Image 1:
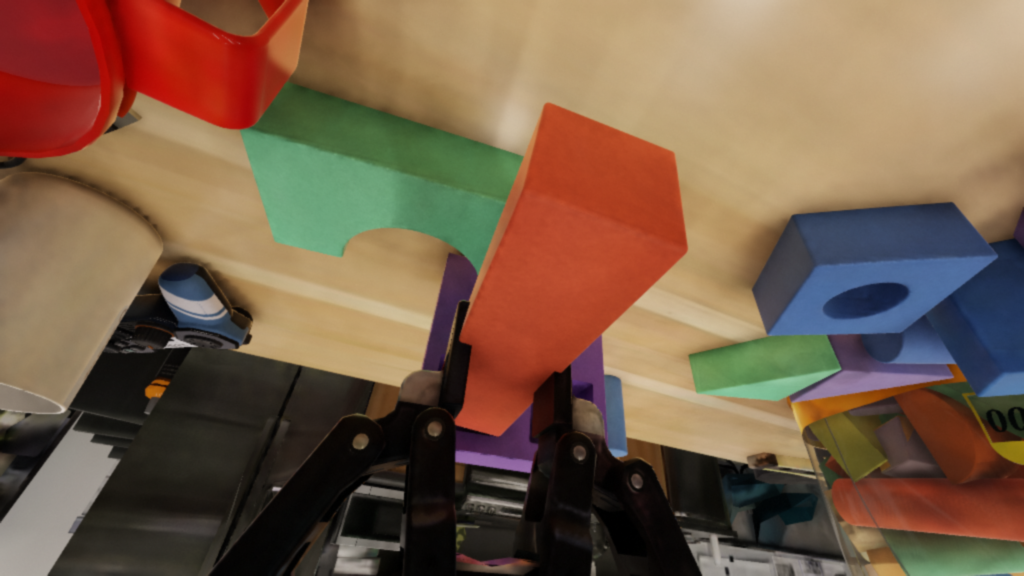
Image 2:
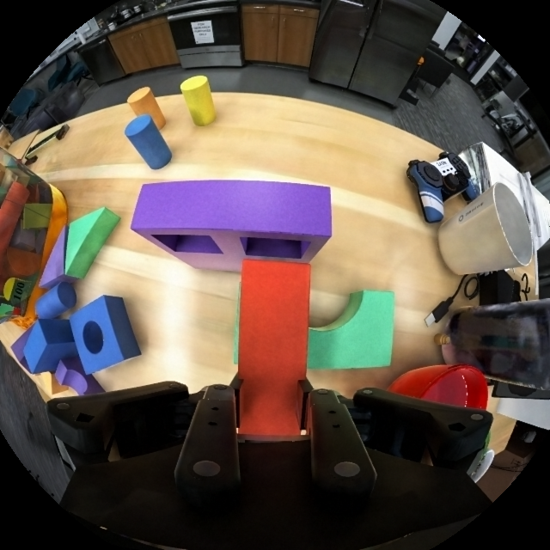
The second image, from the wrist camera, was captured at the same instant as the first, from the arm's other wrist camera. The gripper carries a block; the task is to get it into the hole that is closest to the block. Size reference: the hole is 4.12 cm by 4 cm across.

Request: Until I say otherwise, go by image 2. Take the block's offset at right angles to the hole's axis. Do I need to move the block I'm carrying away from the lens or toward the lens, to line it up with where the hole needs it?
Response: I need to move it away from the lens.
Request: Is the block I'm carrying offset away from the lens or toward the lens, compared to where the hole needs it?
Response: It's offset toward the lens.
